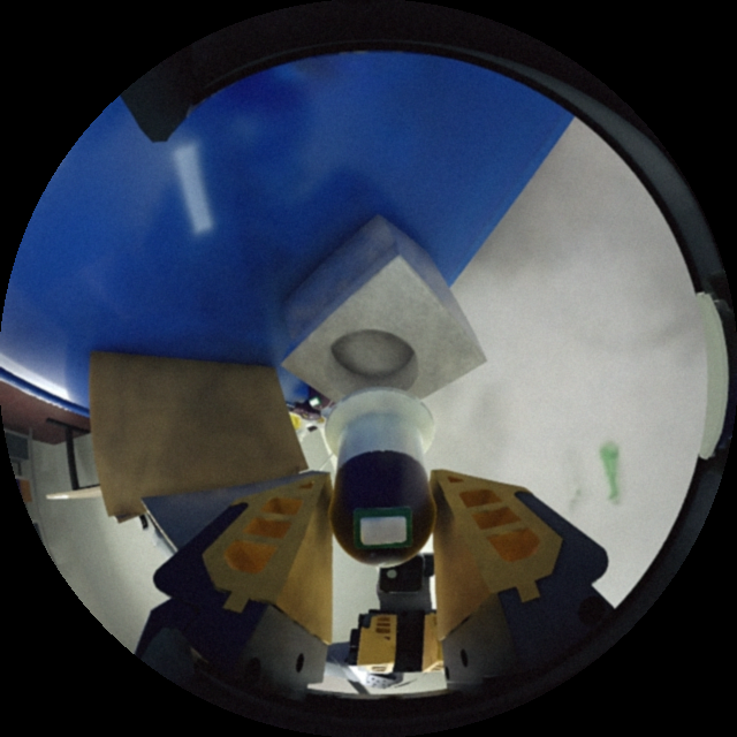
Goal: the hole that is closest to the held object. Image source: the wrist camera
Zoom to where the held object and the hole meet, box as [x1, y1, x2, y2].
[190, 270, 530, 610]
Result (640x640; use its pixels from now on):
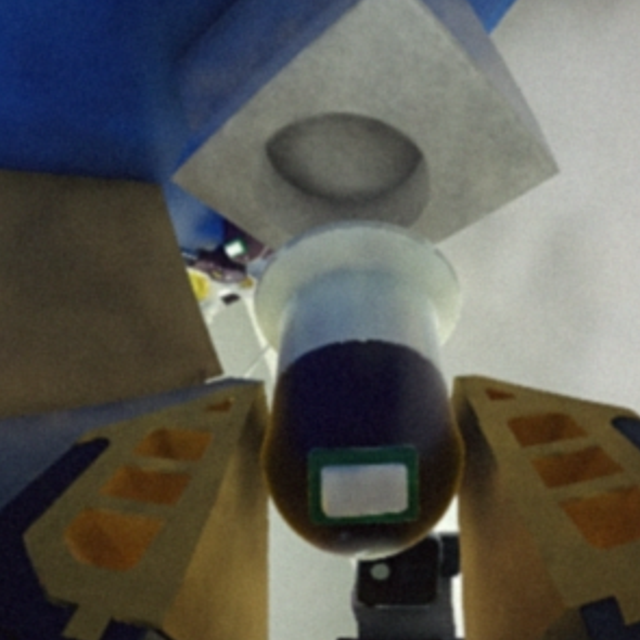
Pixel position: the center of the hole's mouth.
(340, 188)
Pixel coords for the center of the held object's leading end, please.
(357, 307)
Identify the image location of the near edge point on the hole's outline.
(342, 112)
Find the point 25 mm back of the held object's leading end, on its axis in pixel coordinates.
(360, 387)
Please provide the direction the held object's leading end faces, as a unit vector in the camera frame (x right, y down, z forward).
[0.01, -0.43, 0.90]
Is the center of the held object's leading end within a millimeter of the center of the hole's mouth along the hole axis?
no
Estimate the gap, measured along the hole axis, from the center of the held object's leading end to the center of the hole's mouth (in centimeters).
3.4
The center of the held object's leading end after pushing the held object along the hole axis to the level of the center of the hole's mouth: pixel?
(360, 209)
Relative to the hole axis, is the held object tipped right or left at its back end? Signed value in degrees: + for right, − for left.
2
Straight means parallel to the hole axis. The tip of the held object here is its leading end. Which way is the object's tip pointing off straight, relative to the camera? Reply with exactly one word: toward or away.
away
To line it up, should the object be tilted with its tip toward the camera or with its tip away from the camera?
Tilt it 16° with its tip toward the camera.
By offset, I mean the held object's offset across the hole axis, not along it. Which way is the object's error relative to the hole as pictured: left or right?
Right
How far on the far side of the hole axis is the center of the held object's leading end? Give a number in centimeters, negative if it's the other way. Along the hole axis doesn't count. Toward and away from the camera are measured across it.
0.7
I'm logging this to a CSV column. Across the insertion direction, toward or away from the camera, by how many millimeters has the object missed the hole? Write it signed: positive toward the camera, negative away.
-7
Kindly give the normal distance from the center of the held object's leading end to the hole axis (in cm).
0.9
